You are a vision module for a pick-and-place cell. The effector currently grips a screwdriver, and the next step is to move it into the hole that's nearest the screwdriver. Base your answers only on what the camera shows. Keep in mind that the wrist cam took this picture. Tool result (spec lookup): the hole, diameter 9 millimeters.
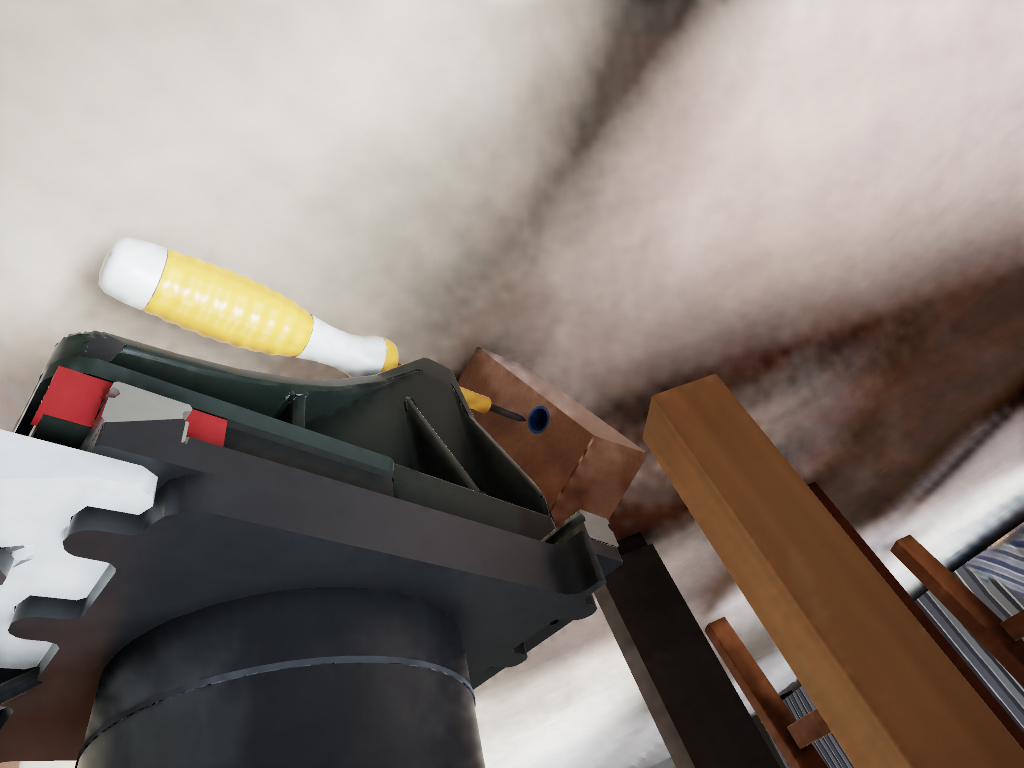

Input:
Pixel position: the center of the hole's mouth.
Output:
(538, 419)
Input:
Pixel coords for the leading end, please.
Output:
(525, 420)
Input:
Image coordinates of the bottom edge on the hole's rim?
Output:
(534, 430)
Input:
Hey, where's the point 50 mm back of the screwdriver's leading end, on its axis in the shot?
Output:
(421, 380)
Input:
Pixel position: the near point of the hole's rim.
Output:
(546, 422)
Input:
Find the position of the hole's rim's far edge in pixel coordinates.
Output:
(530, 417)
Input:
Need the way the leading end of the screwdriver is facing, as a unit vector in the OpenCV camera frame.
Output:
[0.70, 0.30, 0.65]
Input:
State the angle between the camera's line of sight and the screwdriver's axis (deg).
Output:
47°
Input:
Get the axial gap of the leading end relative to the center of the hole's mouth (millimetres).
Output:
5 mm
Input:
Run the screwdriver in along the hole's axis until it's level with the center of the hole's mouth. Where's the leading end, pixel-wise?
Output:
(533, 422)
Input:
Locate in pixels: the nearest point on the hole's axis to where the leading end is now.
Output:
(530, 417)
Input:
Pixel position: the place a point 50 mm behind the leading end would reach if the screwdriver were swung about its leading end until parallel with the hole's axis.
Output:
(422, 387)
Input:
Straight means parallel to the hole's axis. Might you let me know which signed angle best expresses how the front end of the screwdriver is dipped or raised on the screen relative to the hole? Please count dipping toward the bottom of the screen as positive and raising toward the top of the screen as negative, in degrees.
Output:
+2°
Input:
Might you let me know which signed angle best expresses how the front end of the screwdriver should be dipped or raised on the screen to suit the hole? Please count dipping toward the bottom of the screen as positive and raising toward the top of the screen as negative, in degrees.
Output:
-2°
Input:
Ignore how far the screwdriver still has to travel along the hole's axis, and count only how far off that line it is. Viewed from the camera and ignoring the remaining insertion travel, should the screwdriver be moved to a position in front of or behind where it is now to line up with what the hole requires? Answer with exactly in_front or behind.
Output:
in_front
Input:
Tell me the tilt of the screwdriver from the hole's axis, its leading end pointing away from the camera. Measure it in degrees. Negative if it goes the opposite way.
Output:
-3
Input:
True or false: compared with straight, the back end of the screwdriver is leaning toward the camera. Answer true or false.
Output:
false
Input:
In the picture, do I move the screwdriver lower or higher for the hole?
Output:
Move it higher in the picture.
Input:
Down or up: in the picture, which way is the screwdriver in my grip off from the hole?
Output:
down
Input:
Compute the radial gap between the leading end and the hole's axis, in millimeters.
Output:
3 mm
